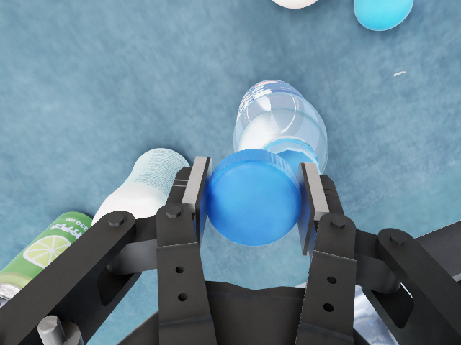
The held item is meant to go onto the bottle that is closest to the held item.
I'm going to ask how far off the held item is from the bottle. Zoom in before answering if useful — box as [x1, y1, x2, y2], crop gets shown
[140, 40, 400, 300]
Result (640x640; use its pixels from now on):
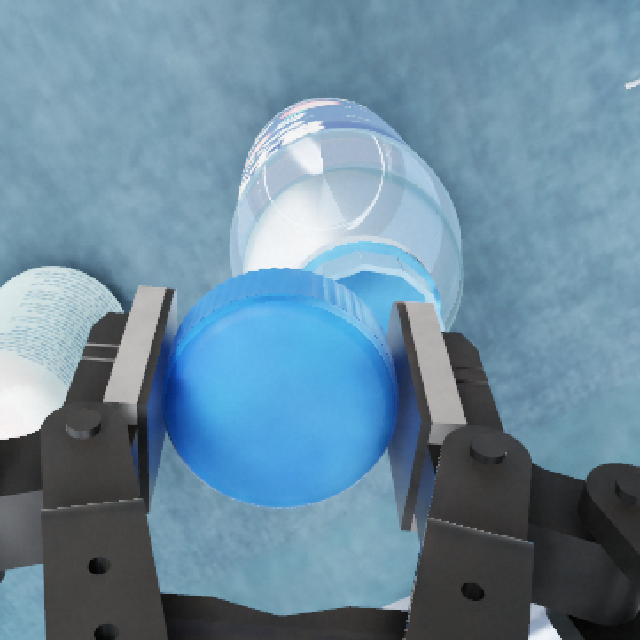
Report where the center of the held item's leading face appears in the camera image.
(279, 372)
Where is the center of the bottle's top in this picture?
(368, 336)
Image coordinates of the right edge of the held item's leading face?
(391, 355)
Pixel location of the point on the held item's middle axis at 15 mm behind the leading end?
(279, 410)
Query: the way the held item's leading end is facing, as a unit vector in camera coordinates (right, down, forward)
[0.06, -0.36, 0.93]
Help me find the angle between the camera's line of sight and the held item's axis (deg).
24 deg
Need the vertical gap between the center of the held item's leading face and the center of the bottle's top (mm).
42.2 mm
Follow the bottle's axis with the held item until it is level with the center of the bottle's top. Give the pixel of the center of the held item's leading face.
(277, 298)
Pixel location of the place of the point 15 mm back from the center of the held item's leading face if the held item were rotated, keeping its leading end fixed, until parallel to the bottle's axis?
(280, 408)
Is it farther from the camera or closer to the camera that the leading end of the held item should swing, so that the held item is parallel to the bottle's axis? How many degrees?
farther, 1 deg
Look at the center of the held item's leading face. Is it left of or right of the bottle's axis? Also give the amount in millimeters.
left, 18.7 mm
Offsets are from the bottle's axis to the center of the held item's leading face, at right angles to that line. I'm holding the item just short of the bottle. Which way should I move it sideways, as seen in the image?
Right.
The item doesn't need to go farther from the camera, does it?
Yes, it does.
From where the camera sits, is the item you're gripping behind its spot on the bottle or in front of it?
In front
